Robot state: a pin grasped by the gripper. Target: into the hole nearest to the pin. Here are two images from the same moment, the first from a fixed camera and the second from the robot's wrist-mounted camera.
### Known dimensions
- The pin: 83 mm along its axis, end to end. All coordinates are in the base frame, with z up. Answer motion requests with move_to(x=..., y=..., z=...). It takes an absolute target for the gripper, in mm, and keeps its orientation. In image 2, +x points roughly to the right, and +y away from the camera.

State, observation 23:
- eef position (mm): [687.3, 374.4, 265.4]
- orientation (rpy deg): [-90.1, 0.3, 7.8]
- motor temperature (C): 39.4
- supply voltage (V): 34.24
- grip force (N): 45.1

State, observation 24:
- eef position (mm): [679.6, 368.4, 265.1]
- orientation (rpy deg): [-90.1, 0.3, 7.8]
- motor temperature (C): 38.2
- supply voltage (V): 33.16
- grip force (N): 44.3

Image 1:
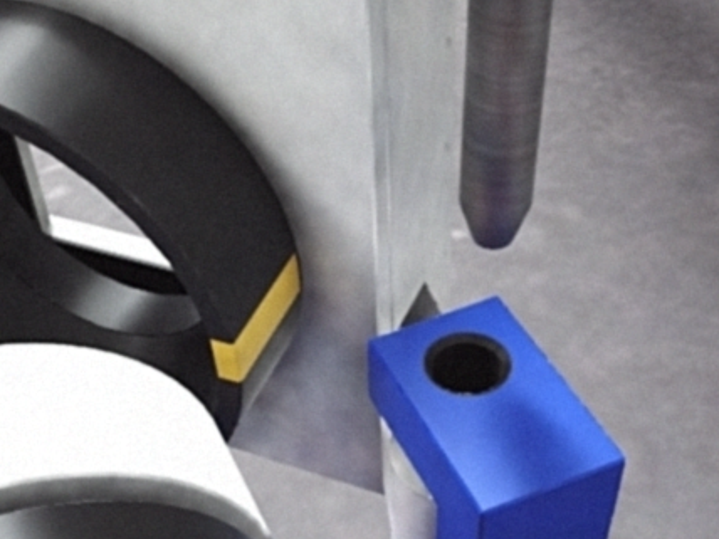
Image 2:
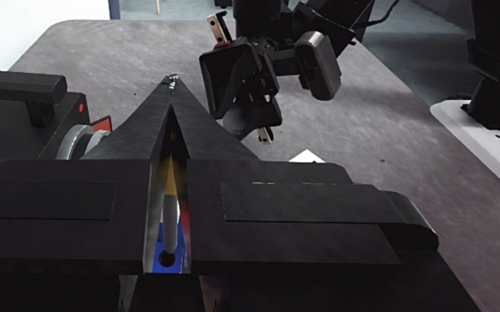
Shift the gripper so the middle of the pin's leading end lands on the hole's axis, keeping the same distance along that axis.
move_to(x=677.2, y=371.7, z=265.1)

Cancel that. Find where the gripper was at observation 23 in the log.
[687.3, 374.4, 265.4]

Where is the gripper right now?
[679.6, 368.4, 265.1]

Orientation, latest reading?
[-90.1, 0.3, 7.8]

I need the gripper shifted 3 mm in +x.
move_to(x=682.6, y=368.4, z=265.1)
